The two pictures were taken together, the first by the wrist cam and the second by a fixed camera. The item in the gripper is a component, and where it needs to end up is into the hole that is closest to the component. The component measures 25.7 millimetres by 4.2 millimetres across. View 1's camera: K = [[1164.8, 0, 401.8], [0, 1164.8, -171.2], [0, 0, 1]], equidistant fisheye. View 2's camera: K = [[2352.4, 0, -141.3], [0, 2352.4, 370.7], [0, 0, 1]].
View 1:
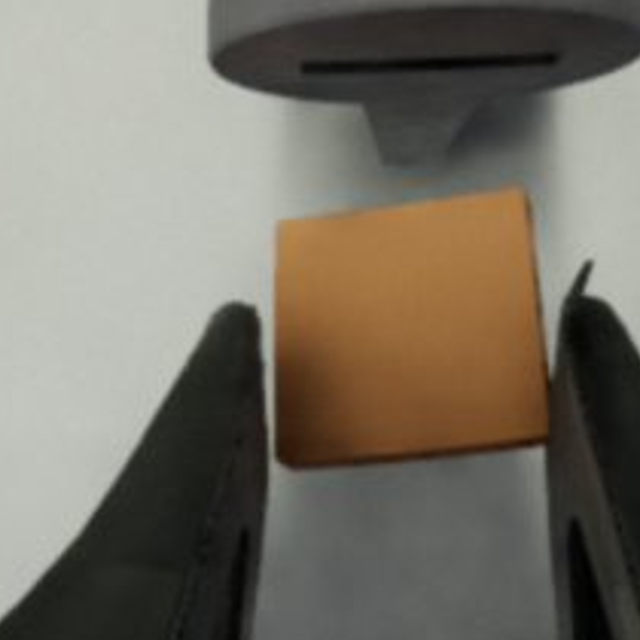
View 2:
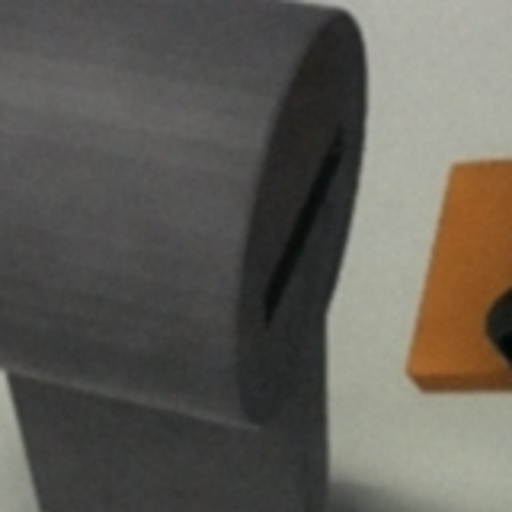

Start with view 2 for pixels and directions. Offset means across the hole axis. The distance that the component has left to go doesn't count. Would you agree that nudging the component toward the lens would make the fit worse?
Yes
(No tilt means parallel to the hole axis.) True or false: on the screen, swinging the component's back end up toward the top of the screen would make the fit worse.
True
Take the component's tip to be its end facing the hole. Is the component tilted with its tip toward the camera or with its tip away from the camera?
It's tilted 16° with its tip away from the camera.
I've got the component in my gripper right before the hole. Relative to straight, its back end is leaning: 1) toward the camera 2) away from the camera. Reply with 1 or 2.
1
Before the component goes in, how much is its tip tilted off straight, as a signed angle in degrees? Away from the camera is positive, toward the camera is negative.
+16°
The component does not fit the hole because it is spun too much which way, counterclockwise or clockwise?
counterclockwise
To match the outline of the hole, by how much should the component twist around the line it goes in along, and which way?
Clockwise, 14°.
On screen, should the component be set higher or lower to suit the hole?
higher
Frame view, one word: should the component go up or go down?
up
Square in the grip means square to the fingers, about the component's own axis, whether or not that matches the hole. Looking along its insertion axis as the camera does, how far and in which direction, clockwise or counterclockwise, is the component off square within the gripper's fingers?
It's 14° counterclockwise off square in the fingers.
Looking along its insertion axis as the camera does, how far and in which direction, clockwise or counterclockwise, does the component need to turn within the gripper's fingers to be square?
It needs to turn 14° clockwise in the fingers.
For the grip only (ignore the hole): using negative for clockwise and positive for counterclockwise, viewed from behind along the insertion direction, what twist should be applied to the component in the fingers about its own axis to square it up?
-14°
